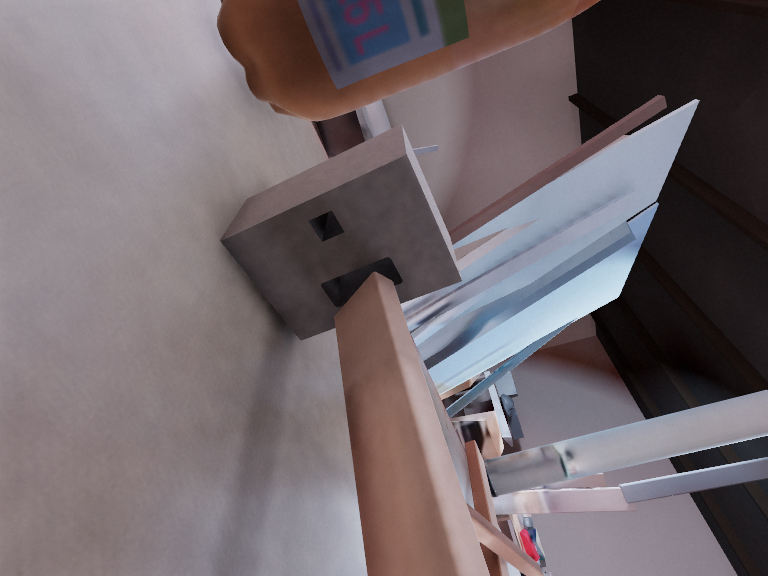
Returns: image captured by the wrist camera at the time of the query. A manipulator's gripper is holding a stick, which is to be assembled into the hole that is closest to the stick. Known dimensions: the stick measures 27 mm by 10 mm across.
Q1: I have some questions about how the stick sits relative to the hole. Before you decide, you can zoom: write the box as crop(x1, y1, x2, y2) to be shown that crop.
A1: crop(240, 150, 610, 520)
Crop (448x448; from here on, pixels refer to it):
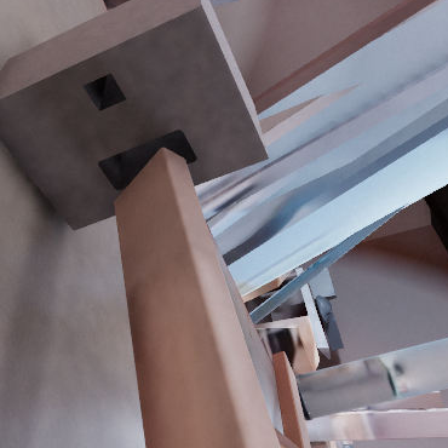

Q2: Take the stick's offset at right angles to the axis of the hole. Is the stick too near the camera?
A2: No

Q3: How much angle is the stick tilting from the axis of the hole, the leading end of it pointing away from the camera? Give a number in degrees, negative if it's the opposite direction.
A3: -1

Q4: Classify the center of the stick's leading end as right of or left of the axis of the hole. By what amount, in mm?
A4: right, 0.9 mm

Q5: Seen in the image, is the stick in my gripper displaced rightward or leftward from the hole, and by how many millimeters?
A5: Rightward, 0.9 mm

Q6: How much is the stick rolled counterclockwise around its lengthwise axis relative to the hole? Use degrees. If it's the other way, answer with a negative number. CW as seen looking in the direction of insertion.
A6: 26

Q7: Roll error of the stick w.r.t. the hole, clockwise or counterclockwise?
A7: counterclockwise
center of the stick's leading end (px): [149, 181]
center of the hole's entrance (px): [147, 161]
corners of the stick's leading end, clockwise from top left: [162, 146], [186, 159], [137, 214], [112, 203]
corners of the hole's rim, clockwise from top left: [96, 162], [181, 128], [198, 160], [116, 191]
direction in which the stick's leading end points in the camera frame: [-0.18, -0.60, 0.78]
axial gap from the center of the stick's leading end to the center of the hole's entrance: 4.3 mm
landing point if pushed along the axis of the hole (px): [149, 173]
